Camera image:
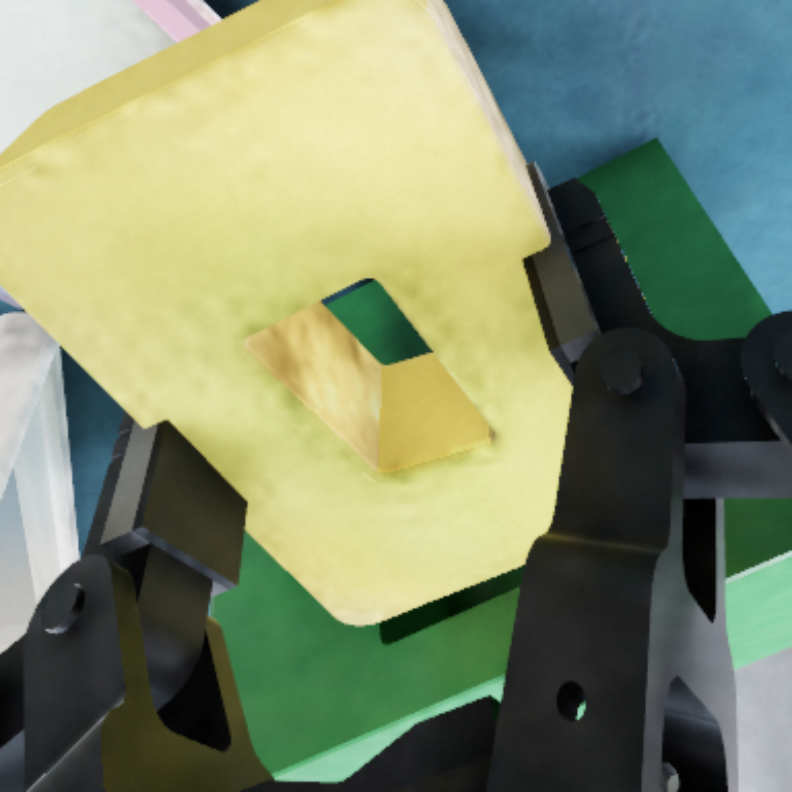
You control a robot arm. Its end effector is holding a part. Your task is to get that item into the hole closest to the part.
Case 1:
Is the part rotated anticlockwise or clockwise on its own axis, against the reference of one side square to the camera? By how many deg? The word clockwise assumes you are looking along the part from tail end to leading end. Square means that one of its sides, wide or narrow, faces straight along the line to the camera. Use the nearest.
26 degrees clockwise
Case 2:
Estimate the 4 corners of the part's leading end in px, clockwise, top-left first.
(378, 505), (630, 394), (672, 505), (374, 632)
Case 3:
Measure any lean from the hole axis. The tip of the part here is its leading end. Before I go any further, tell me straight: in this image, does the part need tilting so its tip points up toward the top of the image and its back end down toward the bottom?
Yes
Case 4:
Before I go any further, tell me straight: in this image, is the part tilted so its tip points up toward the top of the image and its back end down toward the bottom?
No
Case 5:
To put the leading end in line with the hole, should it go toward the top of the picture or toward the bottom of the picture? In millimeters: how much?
2.5 mm up
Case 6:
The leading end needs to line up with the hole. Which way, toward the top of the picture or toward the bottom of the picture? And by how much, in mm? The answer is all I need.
2.5 mm up
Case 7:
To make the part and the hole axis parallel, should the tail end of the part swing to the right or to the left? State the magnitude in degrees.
1 degree right
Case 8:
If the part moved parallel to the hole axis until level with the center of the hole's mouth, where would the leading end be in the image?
(530, 521)
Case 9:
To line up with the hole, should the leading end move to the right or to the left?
left
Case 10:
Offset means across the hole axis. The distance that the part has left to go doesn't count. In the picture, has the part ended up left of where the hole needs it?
No
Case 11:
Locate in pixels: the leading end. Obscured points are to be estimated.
(510, 505)
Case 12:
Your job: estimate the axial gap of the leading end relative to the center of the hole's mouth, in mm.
10.1
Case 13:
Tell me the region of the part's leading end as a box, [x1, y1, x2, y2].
[374, 394, 672, 632]
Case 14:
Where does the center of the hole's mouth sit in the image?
(519, 510)
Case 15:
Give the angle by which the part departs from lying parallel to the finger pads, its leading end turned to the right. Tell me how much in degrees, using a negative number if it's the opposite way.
1
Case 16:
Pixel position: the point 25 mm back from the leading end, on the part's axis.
(453, 430)
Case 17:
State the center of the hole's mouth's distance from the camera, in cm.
17.6 cm
